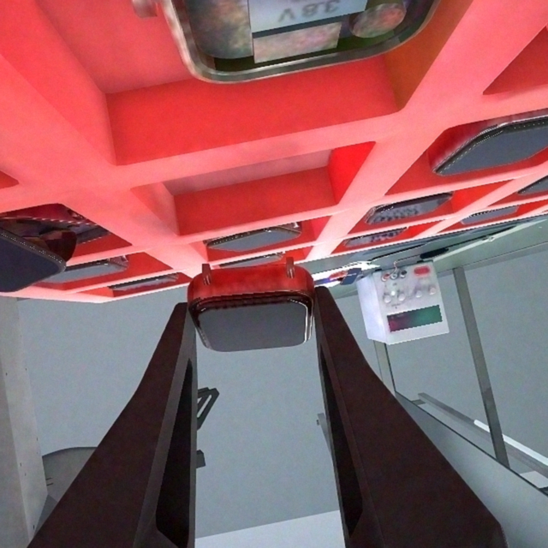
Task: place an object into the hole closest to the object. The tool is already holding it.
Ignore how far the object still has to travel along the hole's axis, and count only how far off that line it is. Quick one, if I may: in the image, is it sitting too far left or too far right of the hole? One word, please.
left

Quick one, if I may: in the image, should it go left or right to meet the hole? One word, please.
right

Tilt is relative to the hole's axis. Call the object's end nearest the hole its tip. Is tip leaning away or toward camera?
away

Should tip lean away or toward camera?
toward

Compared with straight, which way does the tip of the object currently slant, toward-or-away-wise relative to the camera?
Away from the camera

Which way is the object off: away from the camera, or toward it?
away

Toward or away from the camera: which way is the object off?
Away from the camera

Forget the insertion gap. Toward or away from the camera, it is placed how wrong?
Too far away from the camera

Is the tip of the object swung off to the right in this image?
Yes.

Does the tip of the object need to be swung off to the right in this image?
No.
